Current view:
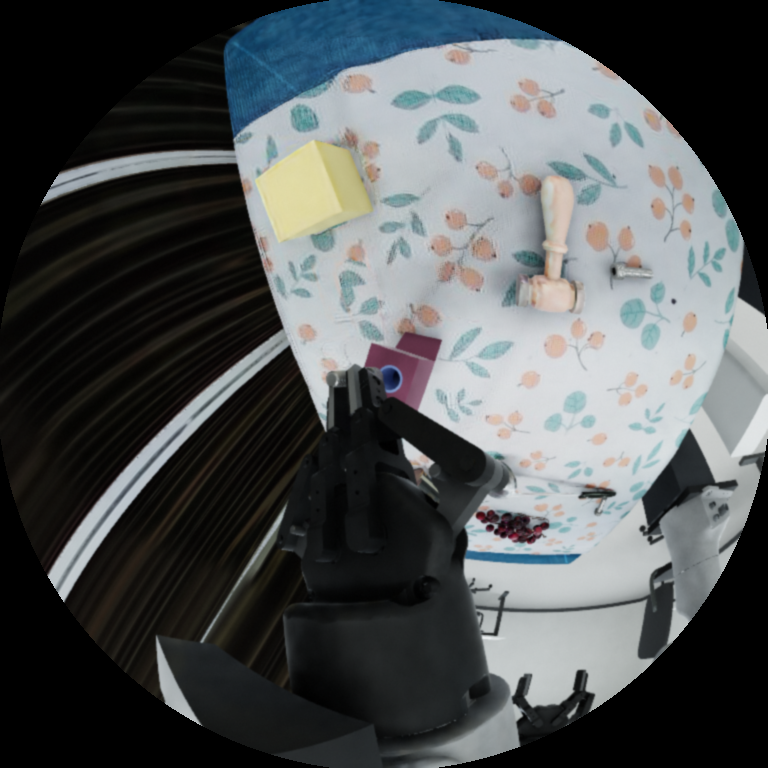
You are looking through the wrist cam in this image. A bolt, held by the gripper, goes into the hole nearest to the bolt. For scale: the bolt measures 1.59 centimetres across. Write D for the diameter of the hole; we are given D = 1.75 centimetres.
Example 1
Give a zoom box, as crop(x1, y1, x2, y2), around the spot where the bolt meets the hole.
crop(300, 290, 420, 410)
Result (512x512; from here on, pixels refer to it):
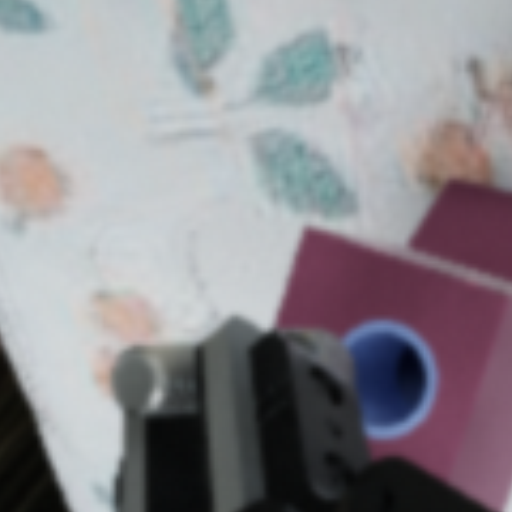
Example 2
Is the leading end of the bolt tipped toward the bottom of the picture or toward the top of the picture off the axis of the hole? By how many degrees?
Down, 1°
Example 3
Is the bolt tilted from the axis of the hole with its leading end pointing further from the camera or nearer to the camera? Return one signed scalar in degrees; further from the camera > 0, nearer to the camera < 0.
-5
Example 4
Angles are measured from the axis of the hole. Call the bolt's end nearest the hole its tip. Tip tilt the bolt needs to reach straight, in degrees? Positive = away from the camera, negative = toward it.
+5°
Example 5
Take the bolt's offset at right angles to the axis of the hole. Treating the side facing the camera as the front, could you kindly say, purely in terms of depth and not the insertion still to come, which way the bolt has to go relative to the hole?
Toward the front
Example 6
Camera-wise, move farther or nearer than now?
Nearer
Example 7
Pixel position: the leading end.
[318, 376]
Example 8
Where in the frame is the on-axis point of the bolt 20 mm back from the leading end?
[253, 377]
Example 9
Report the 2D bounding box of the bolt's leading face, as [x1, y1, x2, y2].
[278, 329, 359, 422]
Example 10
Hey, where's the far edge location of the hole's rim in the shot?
[337, 382]
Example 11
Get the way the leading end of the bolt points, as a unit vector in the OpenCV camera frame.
[0.48, -0.03, 0.88]
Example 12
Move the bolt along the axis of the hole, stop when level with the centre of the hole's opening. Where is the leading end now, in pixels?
[353, 373]
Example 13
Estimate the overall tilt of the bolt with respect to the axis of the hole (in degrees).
5°
